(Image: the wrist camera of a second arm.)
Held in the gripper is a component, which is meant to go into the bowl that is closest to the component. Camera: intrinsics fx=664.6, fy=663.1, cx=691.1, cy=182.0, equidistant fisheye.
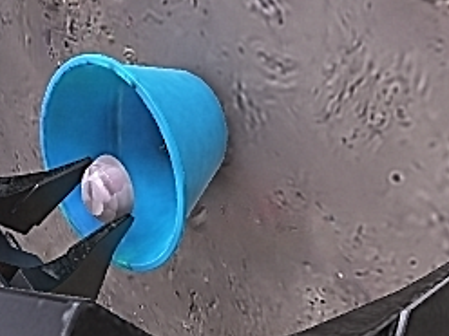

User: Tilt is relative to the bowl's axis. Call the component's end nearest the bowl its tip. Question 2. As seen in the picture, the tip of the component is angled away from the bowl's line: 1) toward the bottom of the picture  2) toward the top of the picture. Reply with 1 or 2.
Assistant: 1
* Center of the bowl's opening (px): (117, 161)
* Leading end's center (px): (112, 188)
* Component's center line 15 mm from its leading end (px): (98, 195)
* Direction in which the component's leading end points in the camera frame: [-0.01, -0.29, 0.96]
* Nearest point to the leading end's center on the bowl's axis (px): (105, 168)
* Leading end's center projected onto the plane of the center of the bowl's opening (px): (123, 182)
